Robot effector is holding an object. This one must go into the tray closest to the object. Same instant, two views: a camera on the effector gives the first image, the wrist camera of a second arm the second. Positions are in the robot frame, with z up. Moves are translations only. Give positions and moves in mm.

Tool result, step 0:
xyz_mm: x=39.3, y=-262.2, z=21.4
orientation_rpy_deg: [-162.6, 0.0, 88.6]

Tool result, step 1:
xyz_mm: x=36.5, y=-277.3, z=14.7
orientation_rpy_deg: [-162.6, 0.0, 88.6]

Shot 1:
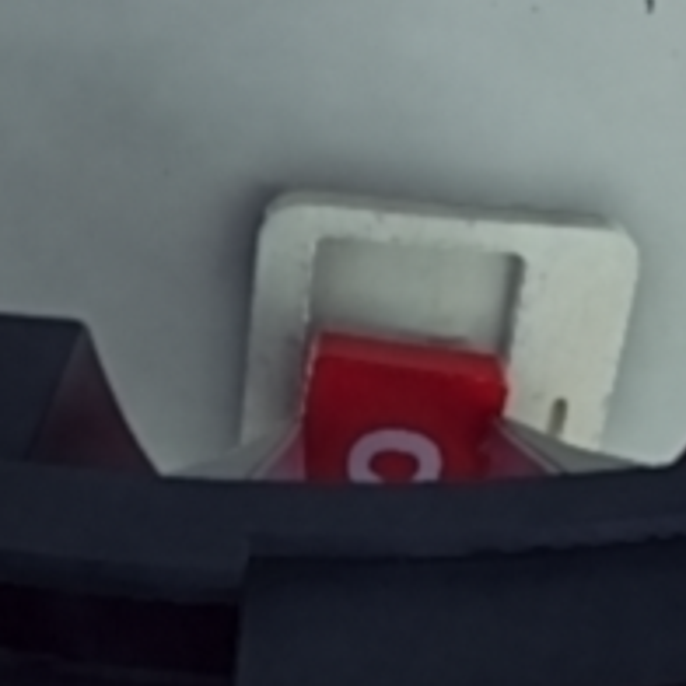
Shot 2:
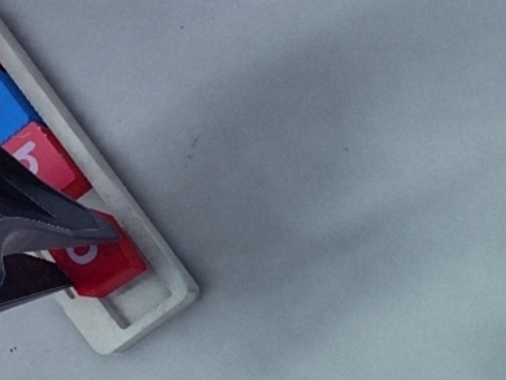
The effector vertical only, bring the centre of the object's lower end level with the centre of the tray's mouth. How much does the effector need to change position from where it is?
x=0.0, y=0.0, z=-0.6
